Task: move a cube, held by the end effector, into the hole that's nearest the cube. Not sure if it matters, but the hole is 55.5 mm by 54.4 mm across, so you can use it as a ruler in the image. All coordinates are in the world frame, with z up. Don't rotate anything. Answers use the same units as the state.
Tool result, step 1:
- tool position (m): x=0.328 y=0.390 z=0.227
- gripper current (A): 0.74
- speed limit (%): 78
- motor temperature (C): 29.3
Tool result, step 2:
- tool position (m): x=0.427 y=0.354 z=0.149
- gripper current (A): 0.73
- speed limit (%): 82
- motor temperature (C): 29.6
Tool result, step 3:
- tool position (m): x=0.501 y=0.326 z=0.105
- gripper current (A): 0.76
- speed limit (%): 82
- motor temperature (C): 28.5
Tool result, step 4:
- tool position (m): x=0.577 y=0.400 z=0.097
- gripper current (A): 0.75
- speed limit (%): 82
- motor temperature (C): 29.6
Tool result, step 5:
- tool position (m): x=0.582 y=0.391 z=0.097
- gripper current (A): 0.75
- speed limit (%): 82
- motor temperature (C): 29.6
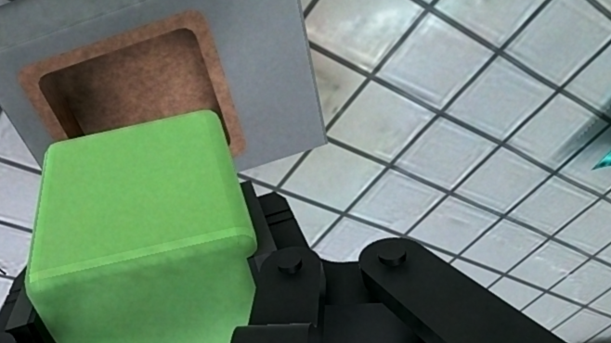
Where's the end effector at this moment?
x=0.582 y=0.391 z=0.097
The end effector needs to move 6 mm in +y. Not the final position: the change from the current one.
x=0.000 y=0.006 z=0.000
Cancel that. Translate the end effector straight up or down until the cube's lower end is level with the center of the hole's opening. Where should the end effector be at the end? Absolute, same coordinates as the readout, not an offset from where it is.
x=0.582 y=0.391 z=0.062
